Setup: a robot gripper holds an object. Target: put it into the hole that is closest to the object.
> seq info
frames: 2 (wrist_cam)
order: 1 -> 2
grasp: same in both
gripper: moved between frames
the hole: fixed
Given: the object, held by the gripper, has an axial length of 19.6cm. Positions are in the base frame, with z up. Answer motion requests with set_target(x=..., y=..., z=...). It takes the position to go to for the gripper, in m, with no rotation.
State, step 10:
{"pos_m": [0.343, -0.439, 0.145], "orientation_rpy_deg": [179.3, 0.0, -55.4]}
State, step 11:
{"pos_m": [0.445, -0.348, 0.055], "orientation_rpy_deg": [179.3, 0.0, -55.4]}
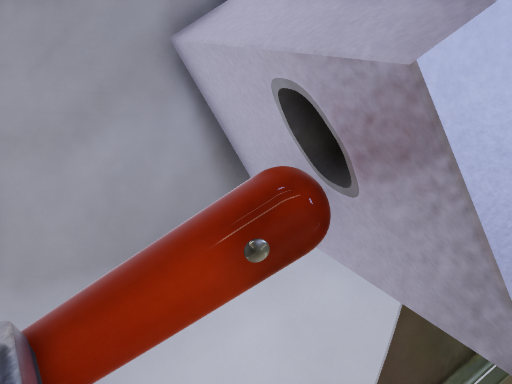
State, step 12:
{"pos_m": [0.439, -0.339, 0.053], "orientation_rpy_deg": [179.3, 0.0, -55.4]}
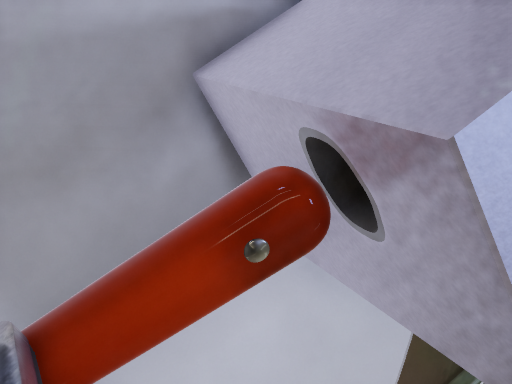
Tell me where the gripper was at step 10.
[0.343, -0.439, 0.145]
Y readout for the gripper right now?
-0.339
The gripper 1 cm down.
set_target(x=0.439, y=-0.339, z=0.043)
